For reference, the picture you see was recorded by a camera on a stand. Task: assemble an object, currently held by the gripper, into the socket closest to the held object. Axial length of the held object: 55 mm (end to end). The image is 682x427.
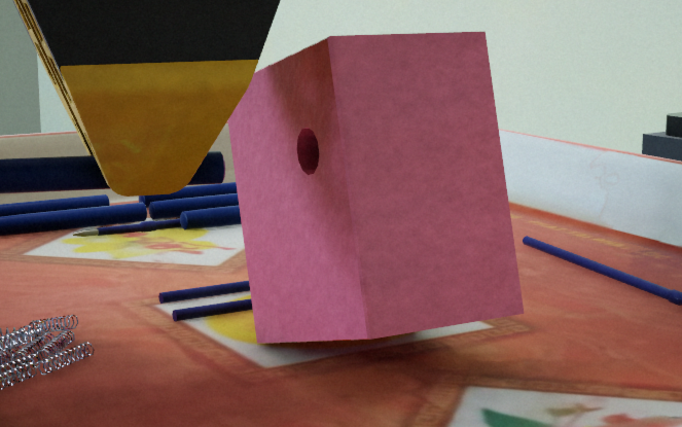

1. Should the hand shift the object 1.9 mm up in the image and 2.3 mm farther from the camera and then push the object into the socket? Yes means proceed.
No. Swing the object's back end 2 degrees down in the image and 12 degrees closer to the camera, pivoting on its leading end. Then make that move, and push it straight in.
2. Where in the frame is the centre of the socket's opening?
[307, 151]
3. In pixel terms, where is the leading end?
[222, 167]
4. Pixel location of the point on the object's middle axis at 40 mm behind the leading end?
[25, 175]
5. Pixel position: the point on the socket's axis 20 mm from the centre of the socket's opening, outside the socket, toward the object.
[224, 157]
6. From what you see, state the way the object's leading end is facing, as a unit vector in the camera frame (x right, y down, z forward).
[0.94, -0.06, 0.33]
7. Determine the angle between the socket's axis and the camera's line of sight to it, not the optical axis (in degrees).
63 degrees
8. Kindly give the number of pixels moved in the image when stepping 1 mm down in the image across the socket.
4.6
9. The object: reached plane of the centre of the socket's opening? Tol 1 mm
no
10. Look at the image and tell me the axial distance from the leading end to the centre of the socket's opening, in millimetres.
21.5 mm
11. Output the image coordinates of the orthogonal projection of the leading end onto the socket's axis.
[217, 158]
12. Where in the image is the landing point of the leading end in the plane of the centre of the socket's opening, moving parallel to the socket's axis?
[313, 159]
